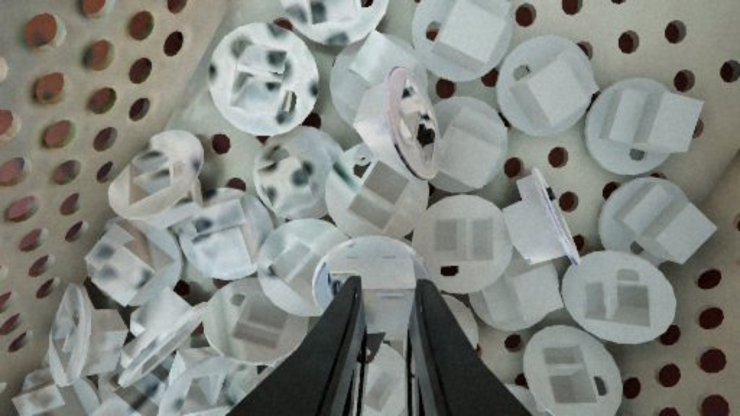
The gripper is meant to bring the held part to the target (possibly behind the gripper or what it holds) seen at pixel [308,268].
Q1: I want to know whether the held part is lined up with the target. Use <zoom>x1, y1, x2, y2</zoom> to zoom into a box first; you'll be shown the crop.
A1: <zoom>180, 16, 580, 416</zoom>
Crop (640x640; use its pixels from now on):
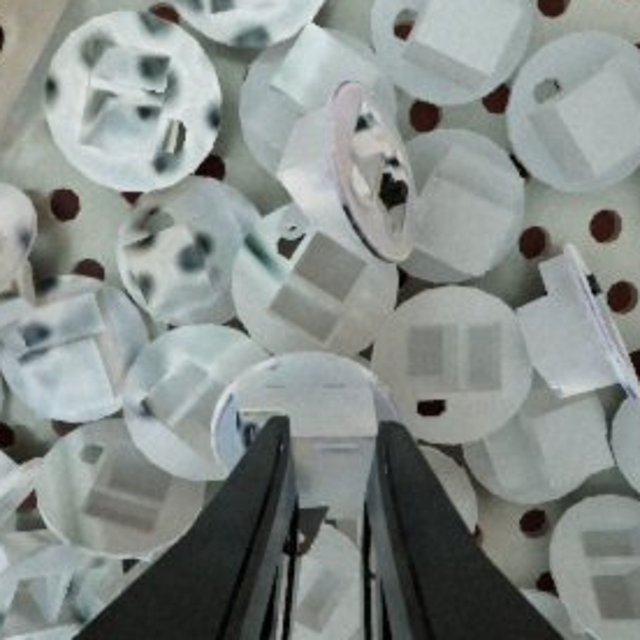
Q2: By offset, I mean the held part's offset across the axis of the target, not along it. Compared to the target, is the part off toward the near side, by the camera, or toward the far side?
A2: Toward the near side, 4 mm.
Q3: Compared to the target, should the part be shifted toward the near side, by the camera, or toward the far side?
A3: Toward the far side, 4 mm.
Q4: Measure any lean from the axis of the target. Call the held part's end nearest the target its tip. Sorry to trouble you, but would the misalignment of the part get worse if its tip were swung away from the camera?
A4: No
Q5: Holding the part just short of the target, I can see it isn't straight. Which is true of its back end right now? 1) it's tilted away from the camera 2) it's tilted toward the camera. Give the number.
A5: 1
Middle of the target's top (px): (204, 404)
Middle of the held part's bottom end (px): (306, 428)
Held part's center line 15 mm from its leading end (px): (308, 485)
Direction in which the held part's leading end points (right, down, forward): [-0.01, -0.42, 0.91]
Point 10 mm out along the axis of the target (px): (197, 419)
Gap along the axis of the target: 16 mm
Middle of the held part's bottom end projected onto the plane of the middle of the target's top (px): (304, 401)
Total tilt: 16°
